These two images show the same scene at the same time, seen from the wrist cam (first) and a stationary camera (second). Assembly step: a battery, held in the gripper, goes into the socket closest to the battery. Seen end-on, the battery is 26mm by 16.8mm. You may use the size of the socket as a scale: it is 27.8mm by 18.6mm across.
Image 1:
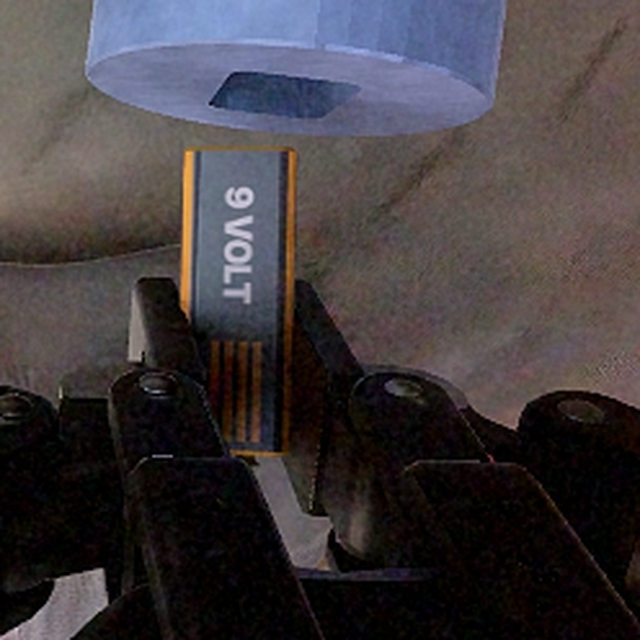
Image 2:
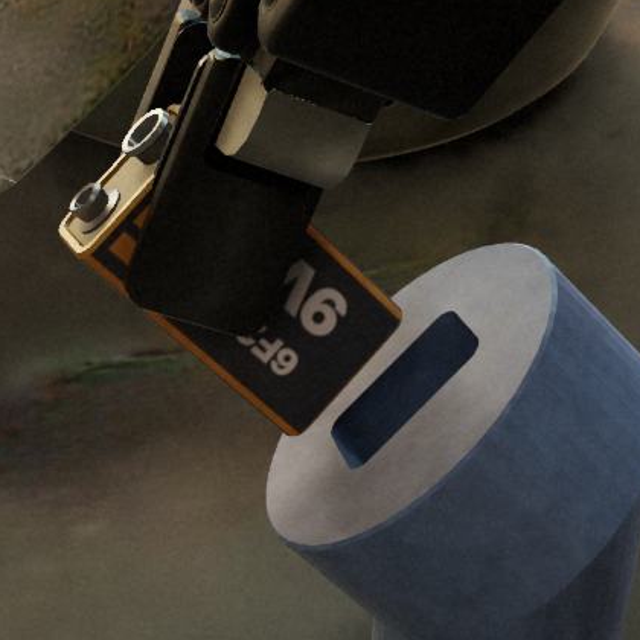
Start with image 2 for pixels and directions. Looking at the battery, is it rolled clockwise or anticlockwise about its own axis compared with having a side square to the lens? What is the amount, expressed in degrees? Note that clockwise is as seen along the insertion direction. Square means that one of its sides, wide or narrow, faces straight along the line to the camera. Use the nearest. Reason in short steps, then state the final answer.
Across its leading end, its midline runs from (277, 424) to (389, 300)
Square to the camera, that would run from (276, 424) to (389, 300)
So it's rolled about 0°
So: 0°
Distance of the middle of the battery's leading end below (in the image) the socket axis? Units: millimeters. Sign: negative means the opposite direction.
4.4
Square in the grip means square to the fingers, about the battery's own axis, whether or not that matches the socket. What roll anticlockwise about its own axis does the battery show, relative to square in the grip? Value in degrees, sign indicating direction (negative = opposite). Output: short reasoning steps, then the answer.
Across its leading end, its midline runs from (277, 424) to (389, 300)
Square in the fingers, that would run from (273, 419) to (393, 304)
So it's rolled about 8° anticlockwise
So: 8
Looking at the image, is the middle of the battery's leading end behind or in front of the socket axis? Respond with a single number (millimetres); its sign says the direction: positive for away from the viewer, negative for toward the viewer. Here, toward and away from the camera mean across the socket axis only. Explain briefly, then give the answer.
Image 2: leading end at (333, 362), socket at (402, 388)
Image 1: leading end at (236, 158), socket at (279, 97)
Let g be the gap along the axis, d the offset away from image 2's camera, and s the offset downward in image 2
s ≈ 4.4 mm
In image 2 it looks 10.6 mm out along the axis: 0.9 g + 0.43 d = 10.6
In image 1 it looks -5.3 mm across the axis (right is positive): -1.0 d - 0.08 s = -5.3
Solving: g = 9.4 mm, d = 4.9 mm
So: 4.9
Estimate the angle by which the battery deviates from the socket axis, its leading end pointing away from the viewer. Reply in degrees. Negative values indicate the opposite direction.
6
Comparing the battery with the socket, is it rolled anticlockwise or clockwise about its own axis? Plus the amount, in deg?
Anticlockwise, 7°
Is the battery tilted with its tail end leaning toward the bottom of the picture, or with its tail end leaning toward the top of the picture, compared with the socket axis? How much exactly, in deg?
0°
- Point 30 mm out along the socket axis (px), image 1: (253, 291)
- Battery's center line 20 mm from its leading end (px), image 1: (233, 285)
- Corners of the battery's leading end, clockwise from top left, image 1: (182, 145), (300, 145), (283, 170), (182, 169)
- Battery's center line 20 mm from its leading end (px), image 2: (246, 284)
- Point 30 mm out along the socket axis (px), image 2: (268, 263)
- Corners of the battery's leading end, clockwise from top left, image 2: (368, 285), (411, 316), (295, 444), (259, 406)
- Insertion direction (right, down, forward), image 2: [0.67, 0.63, 0.40]
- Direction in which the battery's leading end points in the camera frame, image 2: [0.63, 0.60, 0.50]
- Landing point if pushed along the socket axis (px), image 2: (373, 399)
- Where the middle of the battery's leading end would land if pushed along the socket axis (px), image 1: (244, 99)
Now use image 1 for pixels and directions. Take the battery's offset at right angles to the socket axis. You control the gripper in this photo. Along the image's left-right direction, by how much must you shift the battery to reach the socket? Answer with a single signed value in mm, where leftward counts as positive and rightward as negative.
-5.3 mm
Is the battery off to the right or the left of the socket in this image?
The left
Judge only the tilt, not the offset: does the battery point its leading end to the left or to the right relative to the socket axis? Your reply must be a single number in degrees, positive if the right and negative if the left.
-6
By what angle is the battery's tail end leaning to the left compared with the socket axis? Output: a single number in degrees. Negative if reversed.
-6
